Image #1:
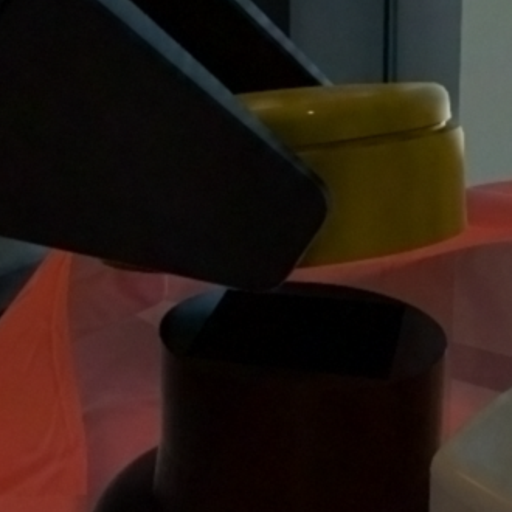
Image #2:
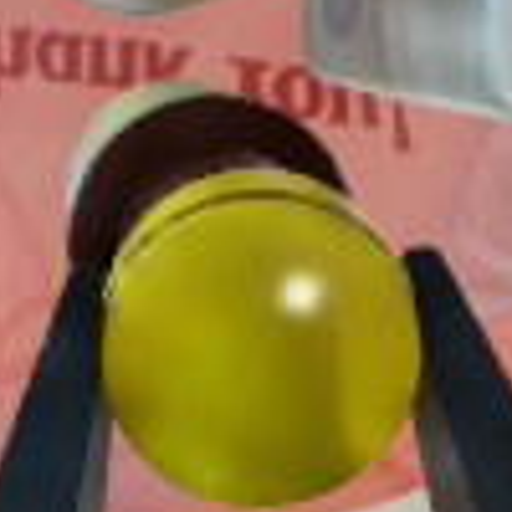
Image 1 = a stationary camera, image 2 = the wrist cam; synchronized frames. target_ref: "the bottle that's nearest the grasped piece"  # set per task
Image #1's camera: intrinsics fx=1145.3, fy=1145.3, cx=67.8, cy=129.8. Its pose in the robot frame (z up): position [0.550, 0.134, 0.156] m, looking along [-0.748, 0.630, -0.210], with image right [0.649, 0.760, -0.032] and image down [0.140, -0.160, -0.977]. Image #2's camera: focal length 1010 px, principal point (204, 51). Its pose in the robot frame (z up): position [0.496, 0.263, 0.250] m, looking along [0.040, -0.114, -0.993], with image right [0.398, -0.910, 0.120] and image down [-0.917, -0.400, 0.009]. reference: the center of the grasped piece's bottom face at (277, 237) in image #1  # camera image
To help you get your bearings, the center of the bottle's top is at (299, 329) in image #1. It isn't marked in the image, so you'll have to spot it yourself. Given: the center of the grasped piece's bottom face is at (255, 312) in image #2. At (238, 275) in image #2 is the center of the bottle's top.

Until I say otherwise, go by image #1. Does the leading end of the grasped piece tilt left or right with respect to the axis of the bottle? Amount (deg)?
7° right
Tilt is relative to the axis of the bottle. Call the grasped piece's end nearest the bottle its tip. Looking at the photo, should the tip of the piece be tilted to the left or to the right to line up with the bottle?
To the left.
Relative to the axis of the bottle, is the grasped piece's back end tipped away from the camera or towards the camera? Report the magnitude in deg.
9° away
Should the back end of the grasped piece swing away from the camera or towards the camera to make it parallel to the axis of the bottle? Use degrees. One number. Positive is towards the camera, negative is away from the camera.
9
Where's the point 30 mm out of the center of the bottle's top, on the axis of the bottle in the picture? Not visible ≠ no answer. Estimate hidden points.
(302, 61)
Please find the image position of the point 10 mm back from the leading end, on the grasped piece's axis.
(267, 146)
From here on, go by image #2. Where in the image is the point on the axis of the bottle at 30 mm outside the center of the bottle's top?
(279, 336)
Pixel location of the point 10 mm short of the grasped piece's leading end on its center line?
(259, 345)
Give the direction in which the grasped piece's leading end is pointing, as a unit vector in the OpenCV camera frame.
[-0.01, -0.16, 0.99]
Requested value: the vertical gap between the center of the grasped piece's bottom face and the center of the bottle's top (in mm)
10.5
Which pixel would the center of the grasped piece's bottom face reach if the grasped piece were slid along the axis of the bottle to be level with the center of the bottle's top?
(242, 292)
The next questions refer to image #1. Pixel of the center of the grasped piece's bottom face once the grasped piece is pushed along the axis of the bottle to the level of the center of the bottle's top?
(276, 327)
